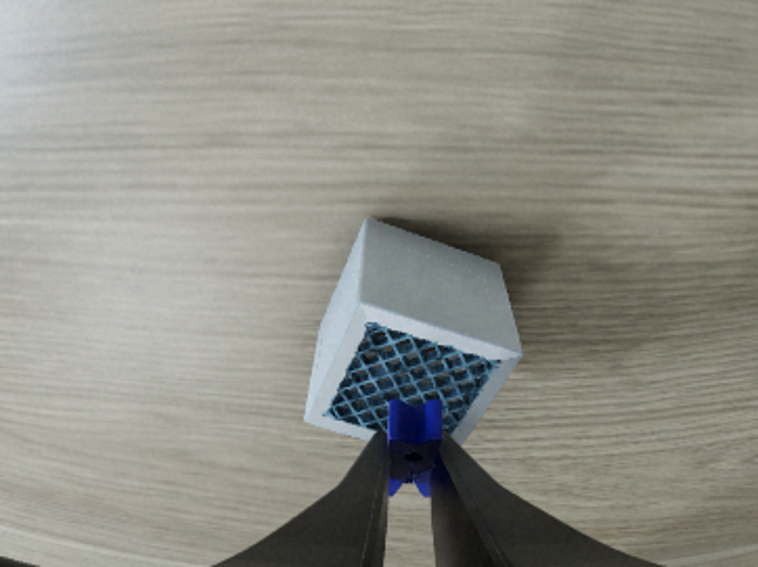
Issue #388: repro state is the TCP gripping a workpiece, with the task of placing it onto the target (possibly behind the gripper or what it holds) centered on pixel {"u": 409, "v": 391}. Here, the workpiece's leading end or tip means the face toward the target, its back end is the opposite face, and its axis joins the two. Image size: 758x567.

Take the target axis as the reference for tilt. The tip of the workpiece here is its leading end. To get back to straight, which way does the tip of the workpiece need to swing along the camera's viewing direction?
Away from the camera

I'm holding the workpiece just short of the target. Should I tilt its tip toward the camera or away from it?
Away from the camera.
